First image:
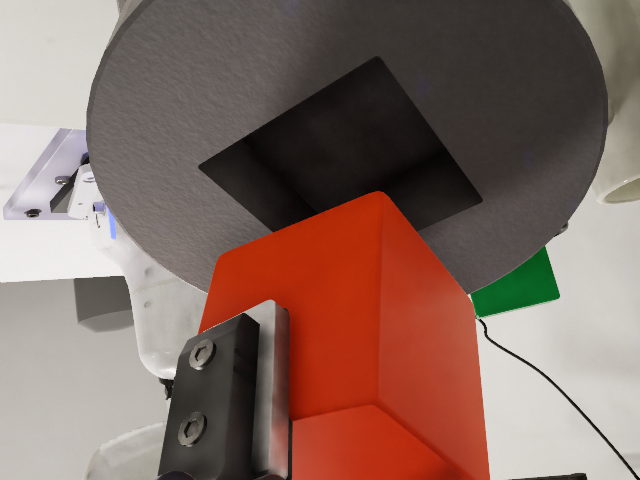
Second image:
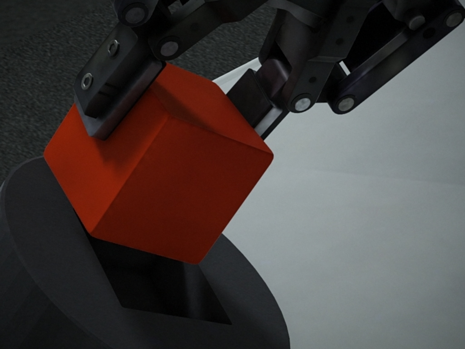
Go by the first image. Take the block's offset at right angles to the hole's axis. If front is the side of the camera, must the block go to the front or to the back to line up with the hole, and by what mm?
To the front, 22 mm.

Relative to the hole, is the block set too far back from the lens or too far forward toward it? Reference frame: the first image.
Too far back from the lens, 22 mm.

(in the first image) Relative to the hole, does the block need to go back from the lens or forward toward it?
Forward toward the lens, 22 mm.

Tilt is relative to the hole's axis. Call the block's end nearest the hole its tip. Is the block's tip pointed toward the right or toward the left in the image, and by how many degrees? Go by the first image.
Toward the right, 5°

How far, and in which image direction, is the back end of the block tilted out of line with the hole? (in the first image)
5° to the left

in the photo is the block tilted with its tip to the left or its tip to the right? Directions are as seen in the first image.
right
